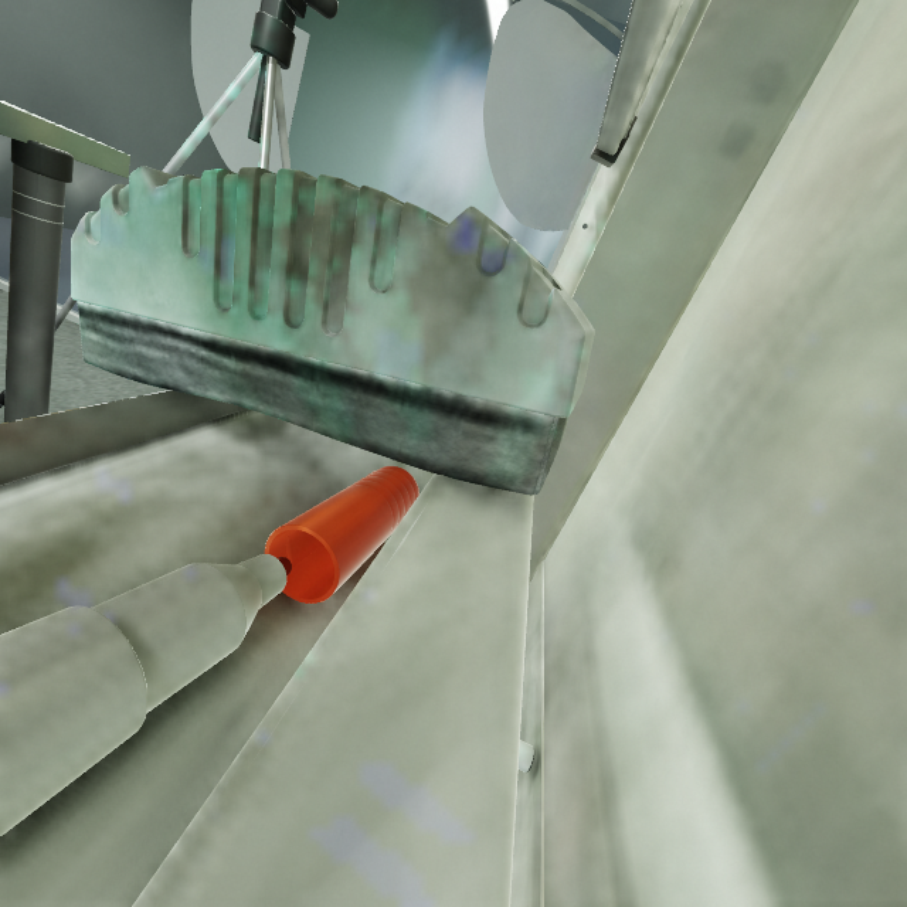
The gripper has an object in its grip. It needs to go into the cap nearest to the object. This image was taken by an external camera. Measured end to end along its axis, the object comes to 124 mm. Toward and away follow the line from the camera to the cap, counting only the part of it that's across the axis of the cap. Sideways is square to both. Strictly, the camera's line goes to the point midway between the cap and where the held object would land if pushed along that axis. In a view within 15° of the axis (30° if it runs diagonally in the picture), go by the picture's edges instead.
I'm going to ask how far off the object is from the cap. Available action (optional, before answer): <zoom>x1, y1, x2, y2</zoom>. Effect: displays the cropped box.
<zoom>90, 420, 350, 680</zoom>
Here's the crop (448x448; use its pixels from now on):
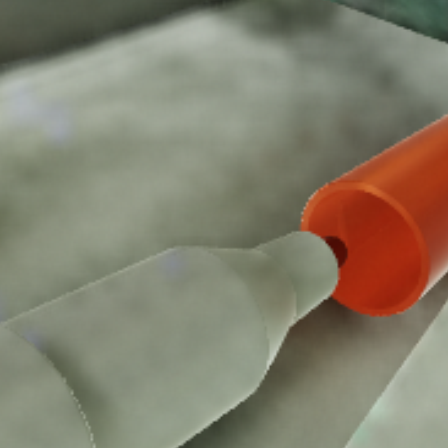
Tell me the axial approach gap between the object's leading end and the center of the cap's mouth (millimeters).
3
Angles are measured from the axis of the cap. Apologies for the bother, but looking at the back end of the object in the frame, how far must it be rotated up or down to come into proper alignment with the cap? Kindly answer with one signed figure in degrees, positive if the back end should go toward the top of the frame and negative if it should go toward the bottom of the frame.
-6°
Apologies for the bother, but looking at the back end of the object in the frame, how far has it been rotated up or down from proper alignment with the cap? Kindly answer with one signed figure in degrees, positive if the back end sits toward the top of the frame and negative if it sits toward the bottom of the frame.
+6°
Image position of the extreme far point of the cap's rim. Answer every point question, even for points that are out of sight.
(323, 279)
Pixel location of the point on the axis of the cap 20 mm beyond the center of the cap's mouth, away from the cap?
(213, 366)
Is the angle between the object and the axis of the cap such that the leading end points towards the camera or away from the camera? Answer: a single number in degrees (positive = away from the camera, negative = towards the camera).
-1
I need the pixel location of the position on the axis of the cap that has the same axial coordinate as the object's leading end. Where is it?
(343, 265)
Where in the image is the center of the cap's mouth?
(363, 250)
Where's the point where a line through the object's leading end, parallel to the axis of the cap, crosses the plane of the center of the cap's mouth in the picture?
(360, 232)
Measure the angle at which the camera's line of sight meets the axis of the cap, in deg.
45
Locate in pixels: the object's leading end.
(340, 247)
